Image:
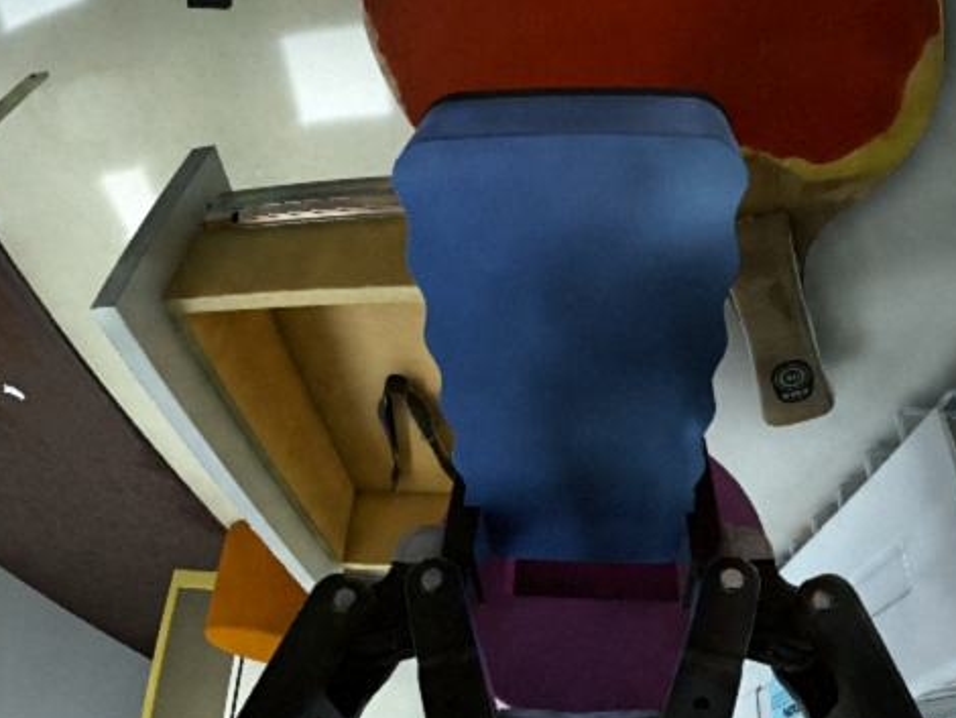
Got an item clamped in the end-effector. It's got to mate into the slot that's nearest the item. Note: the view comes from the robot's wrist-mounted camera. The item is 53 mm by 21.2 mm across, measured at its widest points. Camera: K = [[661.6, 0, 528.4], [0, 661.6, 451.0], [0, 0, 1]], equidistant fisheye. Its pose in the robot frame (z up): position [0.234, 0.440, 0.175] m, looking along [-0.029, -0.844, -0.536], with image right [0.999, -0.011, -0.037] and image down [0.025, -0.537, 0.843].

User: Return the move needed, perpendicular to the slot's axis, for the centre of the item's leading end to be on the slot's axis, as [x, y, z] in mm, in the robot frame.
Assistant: [6.0, 0.3, -0.4]
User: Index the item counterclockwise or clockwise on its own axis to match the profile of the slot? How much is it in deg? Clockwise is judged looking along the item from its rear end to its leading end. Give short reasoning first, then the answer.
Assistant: Across its leading end, its midline runs from (492, 524) to (672, 530)
Matched to the slot, that would run from (492, 524) to (672, 530)
So it's rolled about 0°
=> 0°
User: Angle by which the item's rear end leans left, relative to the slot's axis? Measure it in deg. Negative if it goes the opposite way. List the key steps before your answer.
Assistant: Leading end at (581, 527)
50 mm back along its center line: (579, 383)
If it were straight, that would be at (582, 413)
The difference has a component of 4.7 px left
At about 5.11 px/mm, that's 4.7 / 5.11 = 0.9 mm
Its rear end leans asin(0.9 / 50) = 1° that way, so its leading end points right
=> 1
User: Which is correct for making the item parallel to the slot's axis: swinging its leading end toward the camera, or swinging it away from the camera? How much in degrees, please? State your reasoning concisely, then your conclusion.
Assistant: Leading end at (581, 527)
50 mm back along its center line: (579, 383)
If it were straight, that would be at (582, 413)
The difference has a component of 31.2 px away from the camera
At about 4.08 px/mm, that's 31.2 / 4.08 = 7.6 mm
Its rear end leans asin(7.6 / 50) = 9° that way, so its leading end points toward the camera
=> away, 9°
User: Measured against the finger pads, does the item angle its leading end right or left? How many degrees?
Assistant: left, 1°
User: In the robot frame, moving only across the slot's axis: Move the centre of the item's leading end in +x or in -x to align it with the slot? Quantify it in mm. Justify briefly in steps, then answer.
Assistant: Move right ≈ 6.0 mm, along [1.00, 0.06, 0.05]
Move away from the camera ≈ 0.7 mm, along [0.05, 0.00, -1.00]
x: 6.0 × 1.0 + 0.7 × 0.05 = 6.0 mm
=> +x, 6.0 mm
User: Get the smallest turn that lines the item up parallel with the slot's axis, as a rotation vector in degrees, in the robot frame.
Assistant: [9, 0, -1]
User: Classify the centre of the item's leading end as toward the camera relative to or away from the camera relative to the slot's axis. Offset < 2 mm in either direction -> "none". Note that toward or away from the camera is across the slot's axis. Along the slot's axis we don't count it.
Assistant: none
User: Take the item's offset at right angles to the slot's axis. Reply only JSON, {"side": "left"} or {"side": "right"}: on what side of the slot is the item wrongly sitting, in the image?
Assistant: {"side": "left"}
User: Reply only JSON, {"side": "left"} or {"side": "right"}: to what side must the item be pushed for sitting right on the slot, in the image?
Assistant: {"side": "right"}
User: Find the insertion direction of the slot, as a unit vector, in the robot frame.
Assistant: [0.06, -1.00, 0.00]
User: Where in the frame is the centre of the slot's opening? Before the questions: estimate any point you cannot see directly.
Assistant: (602, 559)
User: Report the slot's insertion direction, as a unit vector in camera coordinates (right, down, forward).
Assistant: [0.07, 0.54, 0.84]
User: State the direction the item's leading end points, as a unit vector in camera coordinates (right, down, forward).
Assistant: [0.07, 0.66, 0.75]
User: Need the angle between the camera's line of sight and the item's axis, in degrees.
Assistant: 35°
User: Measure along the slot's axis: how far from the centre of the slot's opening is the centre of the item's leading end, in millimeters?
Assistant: 21.6 mm
